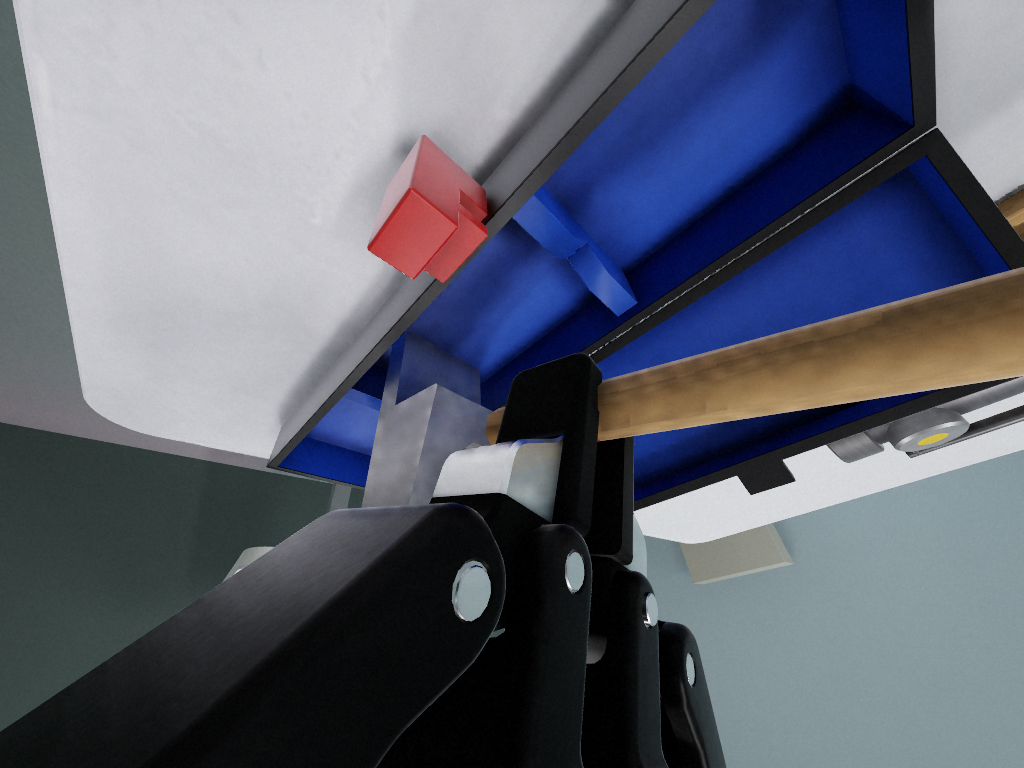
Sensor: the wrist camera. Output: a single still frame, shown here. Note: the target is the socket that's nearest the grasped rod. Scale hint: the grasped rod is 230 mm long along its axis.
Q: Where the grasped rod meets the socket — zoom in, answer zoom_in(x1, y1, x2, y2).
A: zoom_in(390, 360, 560, 530)
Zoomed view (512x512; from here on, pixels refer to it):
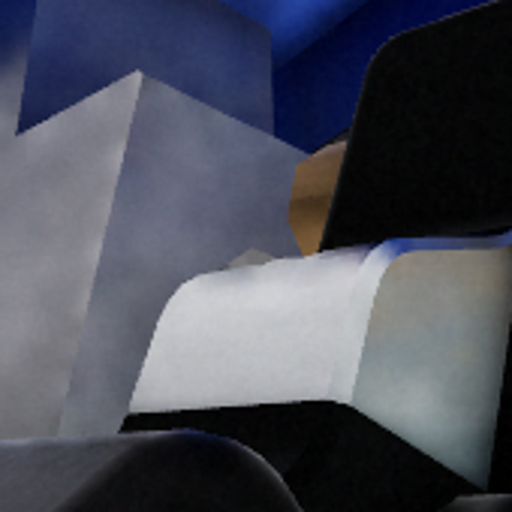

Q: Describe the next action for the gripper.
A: Tilt the grasped rod's rear end 3.7 degrees toward the top of the picture and 4.3 degrees toward the viewer, pivoting on its leading end. Shift the grasped rod 8 mm toward the bottom of the picture. Then push it straight in.
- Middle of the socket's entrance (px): (262, 320)
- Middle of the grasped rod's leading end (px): (331, 217)
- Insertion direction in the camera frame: [-0.69, 0.30, 0.66]
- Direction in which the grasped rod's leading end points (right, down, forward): [-0.75, 0.24, 0.61]
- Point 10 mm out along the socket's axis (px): (331, 304)
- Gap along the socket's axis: 13 mm
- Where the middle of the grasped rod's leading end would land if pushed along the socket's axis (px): (245, 244)
